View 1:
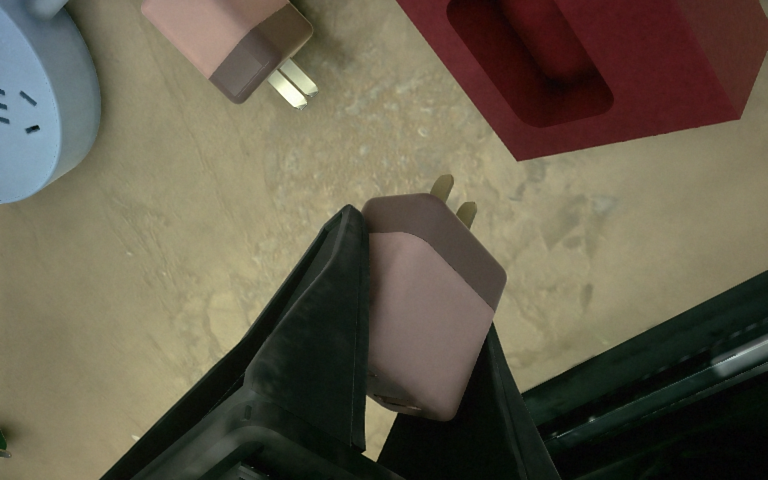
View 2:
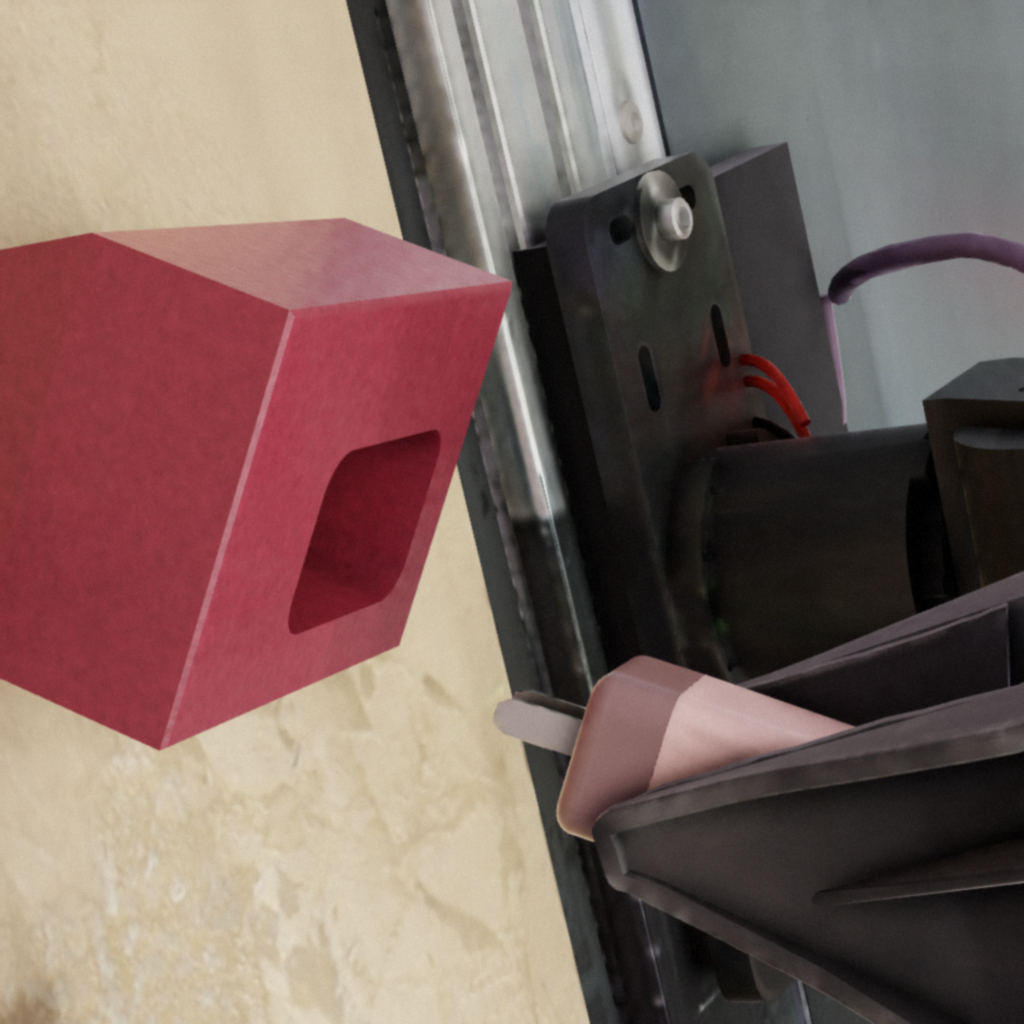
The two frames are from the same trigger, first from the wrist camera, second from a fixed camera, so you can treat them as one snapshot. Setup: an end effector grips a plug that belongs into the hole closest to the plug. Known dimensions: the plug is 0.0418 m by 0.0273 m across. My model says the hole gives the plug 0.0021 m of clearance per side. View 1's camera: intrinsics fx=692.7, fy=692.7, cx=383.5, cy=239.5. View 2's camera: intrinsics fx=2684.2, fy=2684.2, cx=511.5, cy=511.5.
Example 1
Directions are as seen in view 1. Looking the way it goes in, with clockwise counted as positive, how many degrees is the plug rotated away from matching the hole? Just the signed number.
+7
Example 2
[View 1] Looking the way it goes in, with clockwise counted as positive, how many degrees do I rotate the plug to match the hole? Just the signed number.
-7
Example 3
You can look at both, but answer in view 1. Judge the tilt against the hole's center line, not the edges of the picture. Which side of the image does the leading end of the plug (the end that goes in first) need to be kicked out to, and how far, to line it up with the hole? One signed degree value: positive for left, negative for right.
-8°
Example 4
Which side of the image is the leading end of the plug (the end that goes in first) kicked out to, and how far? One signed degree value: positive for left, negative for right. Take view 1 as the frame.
8°
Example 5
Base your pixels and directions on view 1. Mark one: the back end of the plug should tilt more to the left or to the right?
left
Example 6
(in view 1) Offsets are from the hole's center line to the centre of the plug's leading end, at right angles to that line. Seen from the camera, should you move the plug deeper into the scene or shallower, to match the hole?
Shallower
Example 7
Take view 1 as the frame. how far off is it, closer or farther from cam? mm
farther, 32 mm
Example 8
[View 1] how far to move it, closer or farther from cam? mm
closer, 32 mm
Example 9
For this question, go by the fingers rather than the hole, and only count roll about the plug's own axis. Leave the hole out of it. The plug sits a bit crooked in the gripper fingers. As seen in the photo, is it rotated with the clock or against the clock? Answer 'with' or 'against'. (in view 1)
with
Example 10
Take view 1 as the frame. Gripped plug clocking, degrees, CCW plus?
-12°
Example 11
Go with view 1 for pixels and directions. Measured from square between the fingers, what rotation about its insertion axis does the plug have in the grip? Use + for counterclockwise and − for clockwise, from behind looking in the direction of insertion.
-12°
